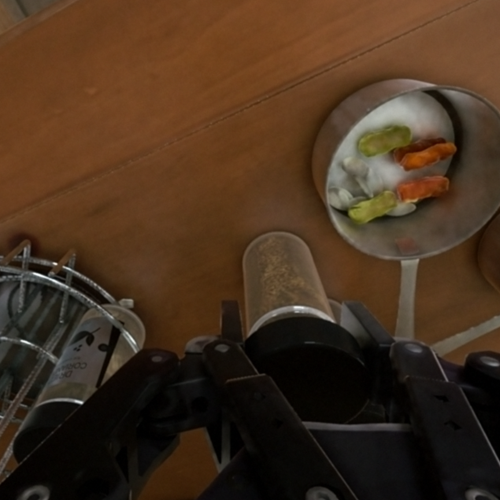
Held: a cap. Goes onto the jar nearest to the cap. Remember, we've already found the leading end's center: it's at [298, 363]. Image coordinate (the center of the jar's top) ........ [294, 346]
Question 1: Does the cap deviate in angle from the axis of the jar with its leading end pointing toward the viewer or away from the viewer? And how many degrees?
toward, 2 deg

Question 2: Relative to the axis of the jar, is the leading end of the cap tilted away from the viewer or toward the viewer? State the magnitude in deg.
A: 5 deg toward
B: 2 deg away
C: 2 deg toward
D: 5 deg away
C

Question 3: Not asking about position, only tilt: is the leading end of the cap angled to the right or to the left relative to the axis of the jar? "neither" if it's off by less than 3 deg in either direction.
neither

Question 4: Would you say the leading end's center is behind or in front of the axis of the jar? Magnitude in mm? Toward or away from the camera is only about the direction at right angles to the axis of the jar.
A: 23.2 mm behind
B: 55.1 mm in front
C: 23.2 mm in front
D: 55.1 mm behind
C

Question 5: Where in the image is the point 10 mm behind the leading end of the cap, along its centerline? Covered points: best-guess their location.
[302, 386]

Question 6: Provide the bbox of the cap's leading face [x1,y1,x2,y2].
[236, 315, 361, 405]

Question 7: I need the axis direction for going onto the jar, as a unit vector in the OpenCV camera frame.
[0.04, -0.43, 0.90]

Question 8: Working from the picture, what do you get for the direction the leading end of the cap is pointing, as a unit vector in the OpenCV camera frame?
[0.04, -0.47, 0.88]

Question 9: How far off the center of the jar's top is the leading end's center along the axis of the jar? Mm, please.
33.3 mm

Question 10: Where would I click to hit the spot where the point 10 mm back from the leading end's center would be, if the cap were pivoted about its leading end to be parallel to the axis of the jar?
[303, 385]

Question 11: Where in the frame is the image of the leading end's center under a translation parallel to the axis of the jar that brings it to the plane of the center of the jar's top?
[286, 306]
